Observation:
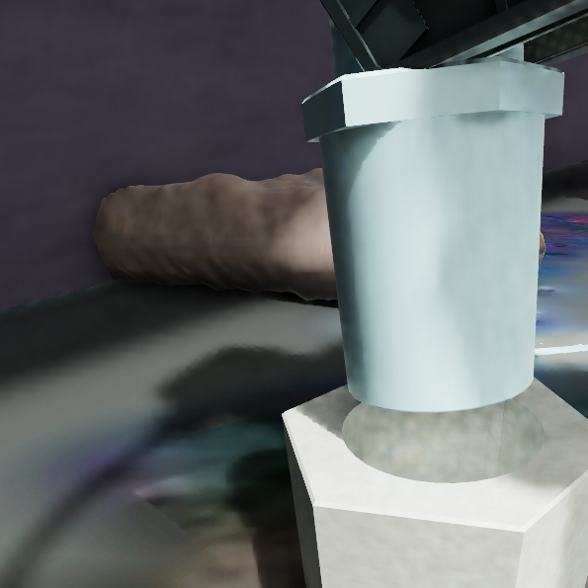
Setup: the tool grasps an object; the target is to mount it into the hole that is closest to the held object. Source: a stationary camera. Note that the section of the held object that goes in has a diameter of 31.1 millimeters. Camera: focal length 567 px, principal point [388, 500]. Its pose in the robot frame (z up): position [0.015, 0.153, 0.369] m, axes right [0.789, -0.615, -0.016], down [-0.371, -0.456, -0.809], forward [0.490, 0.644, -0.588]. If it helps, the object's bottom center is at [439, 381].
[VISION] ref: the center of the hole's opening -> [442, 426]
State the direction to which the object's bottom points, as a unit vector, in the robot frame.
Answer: [-0.03, -0.14, -0.99]
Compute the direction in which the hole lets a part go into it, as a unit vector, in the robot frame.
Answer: [0.00, 0.00, -1.00]
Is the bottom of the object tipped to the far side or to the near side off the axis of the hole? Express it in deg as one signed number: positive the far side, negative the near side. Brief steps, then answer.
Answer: If it were straight, the object would be seen about 66° from end-on
It's seen about 73° from end-on
Its tail end leans 73 - 66 = 7° to the far side, so its bottom points to the near side
Final answer: -7
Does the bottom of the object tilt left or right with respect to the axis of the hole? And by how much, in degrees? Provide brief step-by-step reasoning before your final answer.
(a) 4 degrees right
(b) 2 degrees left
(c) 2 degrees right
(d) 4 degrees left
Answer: Bottom at [439, 381]
30 mm back along its center line: [431, 180]
If it were straight, that would be at [447, 181]
The difference has a component of 15.8 px left
At about 7.04 px/mm, that's 15.8 / 7.04 = 2.2 mm
Its tail end leans asin(2.2 / 30) = 4° that way, so its bottom points right
Final answer: a
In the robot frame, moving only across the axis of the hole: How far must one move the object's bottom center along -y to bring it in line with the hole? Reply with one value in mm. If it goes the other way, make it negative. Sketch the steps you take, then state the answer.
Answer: Move right ≈ 0.8 mm, along [0.73, -0.69, 0.00]
Move to the far side ≈ 0.0 mm, along [0.69, 0.73, 0.00]
y: 0.8 × -0.69 + 0.0 × 0.73 = -0.6 mm
Final answer: 0.6
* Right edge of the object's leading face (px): [532, 376]
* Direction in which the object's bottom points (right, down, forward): [0.08, 0.87, 0.48]
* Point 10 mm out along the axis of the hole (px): [444, 374]
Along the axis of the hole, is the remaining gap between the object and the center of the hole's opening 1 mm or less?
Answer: No
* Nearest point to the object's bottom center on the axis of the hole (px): [444, 381]
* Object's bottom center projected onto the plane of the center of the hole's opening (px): [437, 426]
